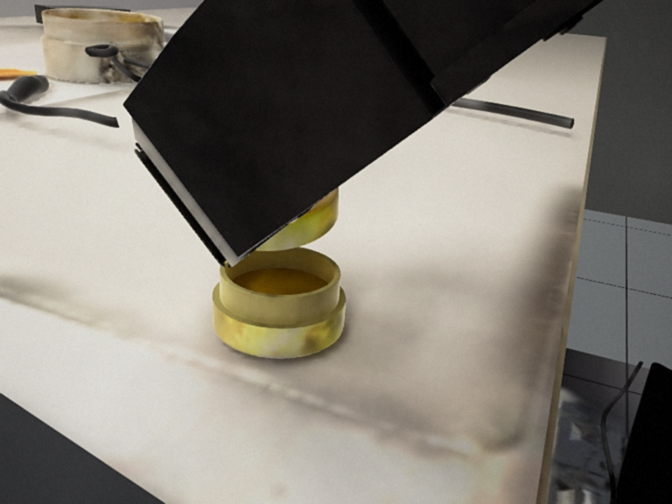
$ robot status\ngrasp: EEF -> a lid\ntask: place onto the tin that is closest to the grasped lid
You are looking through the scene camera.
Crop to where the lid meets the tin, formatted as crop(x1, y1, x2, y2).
crop(120, 110, 360, 350)
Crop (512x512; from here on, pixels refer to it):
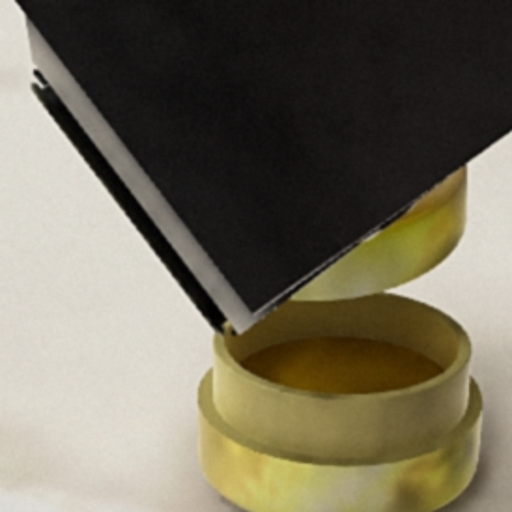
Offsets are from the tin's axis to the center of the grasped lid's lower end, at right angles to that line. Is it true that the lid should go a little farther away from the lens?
No
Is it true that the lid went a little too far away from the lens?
Yes
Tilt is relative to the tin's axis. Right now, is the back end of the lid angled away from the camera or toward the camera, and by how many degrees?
Toward the camera, 12 degrees
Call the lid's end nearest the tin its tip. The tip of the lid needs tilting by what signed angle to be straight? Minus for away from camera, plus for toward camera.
+12°
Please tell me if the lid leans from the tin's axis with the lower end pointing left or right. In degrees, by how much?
right, 4°
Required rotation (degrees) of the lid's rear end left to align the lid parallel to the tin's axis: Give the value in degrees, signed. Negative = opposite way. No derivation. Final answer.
-4
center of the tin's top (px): (343, 338)
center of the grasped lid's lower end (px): (324, 216)
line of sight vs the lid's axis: 58°
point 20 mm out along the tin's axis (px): (350, 155)
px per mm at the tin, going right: 9.6
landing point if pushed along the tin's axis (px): (321, 310)
